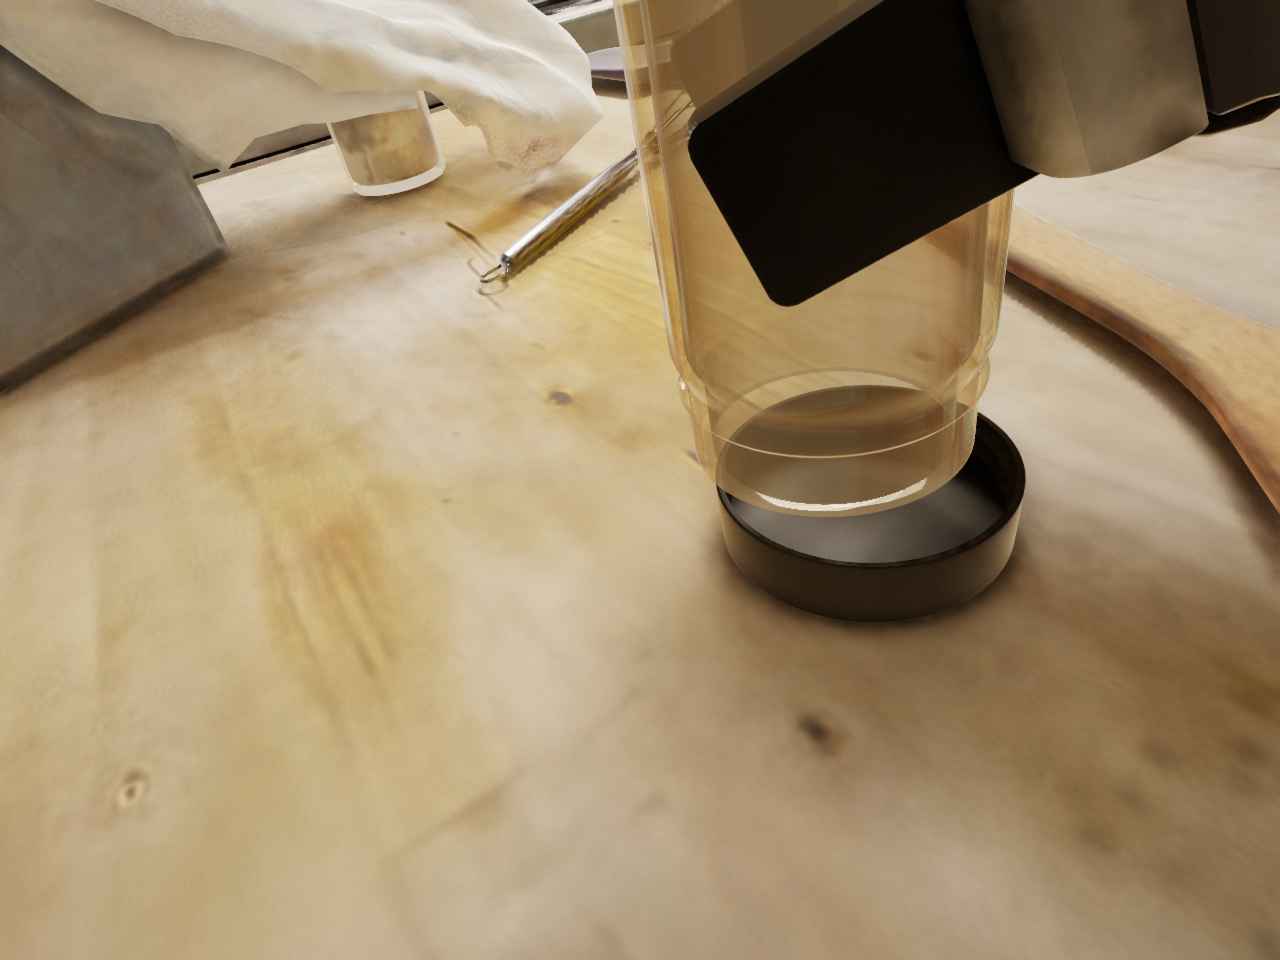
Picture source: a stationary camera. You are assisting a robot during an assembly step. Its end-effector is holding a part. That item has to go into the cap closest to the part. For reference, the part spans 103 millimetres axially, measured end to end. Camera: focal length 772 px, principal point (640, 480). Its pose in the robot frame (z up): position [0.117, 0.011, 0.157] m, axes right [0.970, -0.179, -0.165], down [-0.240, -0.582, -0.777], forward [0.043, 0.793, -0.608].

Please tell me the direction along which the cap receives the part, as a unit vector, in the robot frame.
[0.00, 0.00, -1.00]
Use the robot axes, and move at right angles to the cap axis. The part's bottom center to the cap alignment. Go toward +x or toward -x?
+x
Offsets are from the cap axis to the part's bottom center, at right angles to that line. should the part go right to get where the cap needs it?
yes
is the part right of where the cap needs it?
no
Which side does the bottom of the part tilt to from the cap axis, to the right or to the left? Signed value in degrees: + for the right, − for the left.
0.3
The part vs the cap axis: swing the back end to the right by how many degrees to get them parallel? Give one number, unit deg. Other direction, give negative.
0.3
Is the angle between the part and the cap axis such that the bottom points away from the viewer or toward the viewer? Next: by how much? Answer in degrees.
1.4° toward
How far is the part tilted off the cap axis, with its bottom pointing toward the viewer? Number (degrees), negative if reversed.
1.4
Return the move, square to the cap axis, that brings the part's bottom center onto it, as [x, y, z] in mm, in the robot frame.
[4.5, -3.3, 0.0]
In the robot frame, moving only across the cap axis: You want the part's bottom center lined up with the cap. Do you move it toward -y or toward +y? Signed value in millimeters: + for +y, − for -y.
-3.3
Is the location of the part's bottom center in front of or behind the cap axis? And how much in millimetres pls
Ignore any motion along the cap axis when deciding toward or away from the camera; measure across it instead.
1.4 mm behind
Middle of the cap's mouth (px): (862, 463)
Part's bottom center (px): (828, 430)
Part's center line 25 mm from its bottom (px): (824, 289)
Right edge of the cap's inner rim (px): (1016, 462)
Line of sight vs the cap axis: 52.1°
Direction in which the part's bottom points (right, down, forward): [0.17, 0.79, 0.59]
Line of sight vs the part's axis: 56.0°
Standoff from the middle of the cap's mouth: 5.9 mm
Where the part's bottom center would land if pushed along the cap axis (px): (829, 458)
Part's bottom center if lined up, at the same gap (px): (862, 434)
